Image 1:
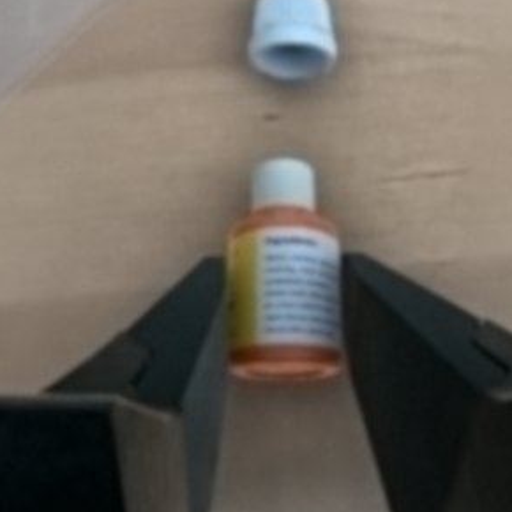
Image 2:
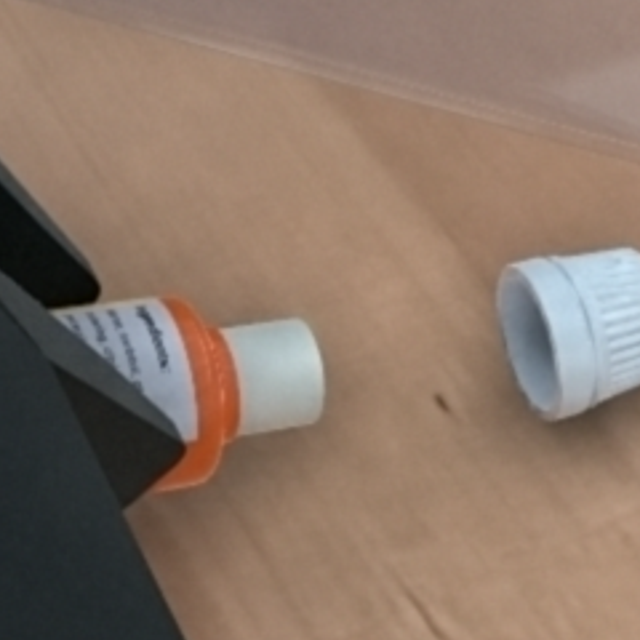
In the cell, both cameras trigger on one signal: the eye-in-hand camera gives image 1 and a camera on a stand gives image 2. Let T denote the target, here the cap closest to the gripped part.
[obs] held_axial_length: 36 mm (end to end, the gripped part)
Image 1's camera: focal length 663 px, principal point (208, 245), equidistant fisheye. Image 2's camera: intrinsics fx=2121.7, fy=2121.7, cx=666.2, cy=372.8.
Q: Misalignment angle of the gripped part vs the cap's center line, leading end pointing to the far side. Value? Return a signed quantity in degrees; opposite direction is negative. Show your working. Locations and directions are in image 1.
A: If it were straight, the gripped part would be seen about 73° from end-on
It's seen about 63° from end-on
Its rear end leans 73 - 63 = 10° to the near side, so its leading end points to the far side
=> 10

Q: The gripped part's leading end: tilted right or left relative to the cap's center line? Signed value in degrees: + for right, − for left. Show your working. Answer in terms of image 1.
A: Leading end at (282, 173)
30 mm back along its center line: (284, 335)
If it were straight, that would be at (278, 340)
The difference has a component of 5.6 px right
At about 5.91 px/mm, that's 5.6 / 5.91 = 0.9 mm
Its rear end leans asin(0.9 / 30) = 2° that way, so its leading end points left
=> -2

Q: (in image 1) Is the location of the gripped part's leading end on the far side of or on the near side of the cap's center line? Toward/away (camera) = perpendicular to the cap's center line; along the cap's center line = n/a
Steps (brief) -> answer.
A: Image 1: leading end at (282, 173), cap at (292, 61)
Image 2: leading end at (303, 371), cap at (528, 343)
Let g be the gap along the axis, d the offset away from image 1's camera, and s the offset to the right in image 1
s ≈ -1.7 mm
In image 1 it looks 20.2 mm out along the axis: 0.89 g + 0.45 d = 20.2
In image 2 it looks -3.4 mm across the axis (down is positive): 0.7 d + 0.72 s = -3.4
Solving: g = 24.3 mm, d = -3.1 mm
=> near side
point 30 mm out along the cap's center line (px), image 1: (291, 208)
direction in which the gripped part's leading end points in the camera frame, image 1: [0.03, -0.93, 0.36]
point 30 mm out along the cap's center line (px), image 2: (255, 419)
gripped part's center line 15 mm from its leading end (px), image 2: (159, 393)
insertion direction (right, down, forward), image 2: [0.89, -0.26, 0.37]
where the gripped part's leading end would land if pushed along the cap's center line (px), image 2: (522, 311)
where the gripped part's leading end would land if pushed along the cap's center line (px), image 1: (283, 54)

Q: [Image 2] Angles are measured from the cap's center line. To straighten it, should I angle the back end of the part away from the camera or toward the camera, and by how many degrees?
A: Away from the camera, 9 degrees

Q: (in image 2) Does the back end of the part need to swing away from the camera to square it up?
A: Yes
